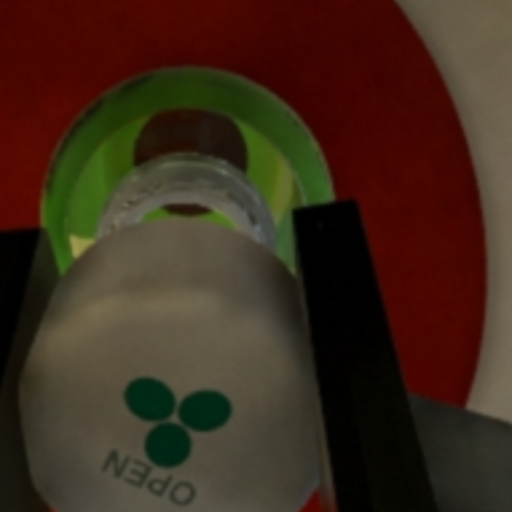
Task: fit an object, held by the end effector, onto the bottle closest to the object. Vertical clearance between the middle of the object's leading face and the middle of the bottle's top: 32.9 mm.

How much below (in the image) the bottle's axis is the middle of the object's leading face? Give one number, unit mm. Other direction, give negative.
0.3
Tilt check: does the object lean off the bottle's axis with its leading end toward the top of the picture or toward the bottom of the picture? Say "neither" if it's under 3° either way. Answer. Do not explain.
Up
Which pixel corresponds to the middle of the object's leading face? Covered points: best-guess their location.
(179,336)
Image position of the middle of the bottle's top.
(184,269)
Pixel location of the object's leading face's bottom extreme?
(181,449)
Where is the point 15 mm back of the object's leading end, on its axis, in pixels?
(172,421)
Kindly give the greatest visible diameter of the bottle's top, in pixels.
163 px
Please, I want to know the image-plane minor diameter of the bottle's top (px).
158 px
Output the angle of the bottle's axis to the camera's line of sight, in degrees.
13°
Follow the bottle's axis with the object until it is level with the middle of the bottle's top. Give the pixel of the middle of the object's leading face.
(183,271)
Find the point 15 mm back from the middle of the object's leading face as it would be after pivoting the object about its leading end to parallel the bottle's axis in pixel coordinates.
(176,385)
